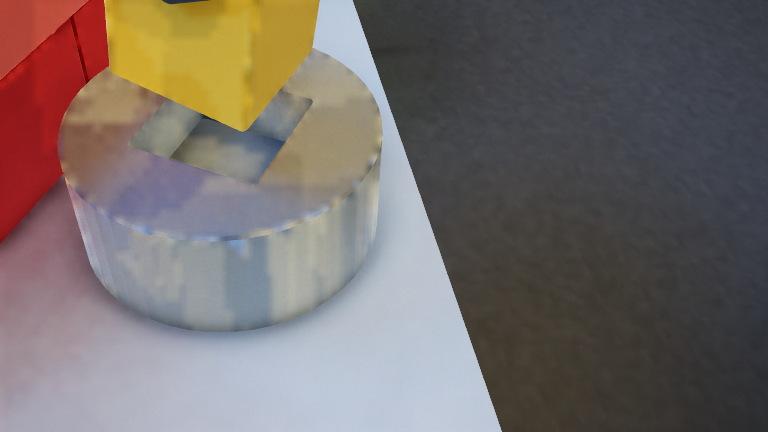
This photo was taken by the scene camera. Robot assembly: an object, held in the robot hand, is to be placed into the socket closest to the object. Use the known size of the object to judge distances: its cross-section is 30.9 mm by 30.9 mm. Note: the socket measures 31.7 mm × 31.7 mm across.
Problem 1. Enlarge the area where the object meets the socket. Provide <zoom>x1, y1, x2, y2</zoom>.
<zoom>0, 0, 380, 380</zoom>
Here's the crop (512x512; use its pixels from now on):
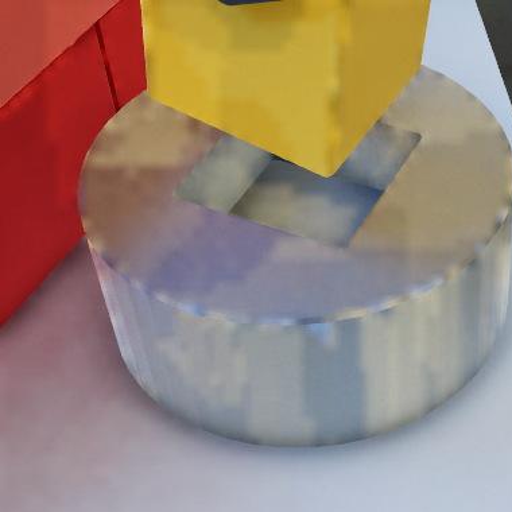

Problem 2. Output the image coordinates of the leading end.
(290, 80)

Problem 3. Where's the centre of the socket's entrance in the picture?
(301, 164)

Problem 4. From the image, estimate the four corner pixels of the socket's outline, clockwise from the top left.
(264, 90), (424, 134), (343, 249), (168, 195)

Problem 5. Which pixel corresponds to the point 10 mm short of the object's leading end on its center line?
(292, 29)

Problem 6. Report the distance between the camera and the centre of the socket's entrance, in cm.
20.0 cm

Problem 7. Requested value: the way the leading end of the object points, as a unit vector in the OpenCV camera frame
[-0.19, 0.62, 0.76]

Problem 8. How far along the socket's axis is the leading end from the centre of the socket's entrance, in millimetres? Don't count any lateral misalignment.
20 mm

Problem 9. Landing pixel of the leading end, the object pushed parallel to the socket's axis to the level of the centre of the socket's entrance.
(301, 181)

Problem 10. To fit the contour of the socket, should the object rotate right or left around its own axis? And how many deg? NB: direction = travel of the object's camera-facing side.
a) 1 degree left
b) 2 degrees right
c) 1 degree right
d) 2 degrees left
b

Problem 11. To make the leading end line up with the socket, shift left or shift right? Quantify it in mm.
0 mm

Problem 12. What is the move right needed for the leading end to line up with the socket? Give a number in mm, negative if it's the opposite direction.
0

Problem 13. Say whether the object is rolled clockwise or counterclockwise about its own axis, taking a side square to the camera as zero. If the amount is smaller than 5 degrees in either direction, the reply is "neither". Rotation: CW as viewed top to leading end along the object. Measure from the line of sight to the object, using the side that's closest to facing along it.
Clockwise

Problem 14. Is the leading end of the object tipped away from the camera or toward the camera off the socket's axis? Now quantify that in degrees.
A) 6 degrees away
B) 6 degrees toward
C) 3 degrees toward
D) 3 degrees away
A

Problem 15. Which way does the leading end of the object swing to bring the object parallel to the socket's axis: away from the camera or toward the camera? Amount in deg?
Toward, 6 degrees

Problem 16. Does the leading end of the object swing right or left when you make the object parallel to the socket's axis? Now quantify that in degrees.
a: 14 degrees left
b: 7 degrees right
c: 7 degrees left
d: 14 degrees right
b

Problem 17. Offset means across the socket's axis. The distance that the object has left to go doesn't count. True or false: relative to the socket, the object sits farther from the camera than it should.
False

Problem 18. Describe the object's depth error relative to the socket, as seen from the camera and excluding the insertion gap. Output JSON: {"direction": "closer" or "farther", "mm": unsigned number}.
{"direction": "closer", "mm": 4}
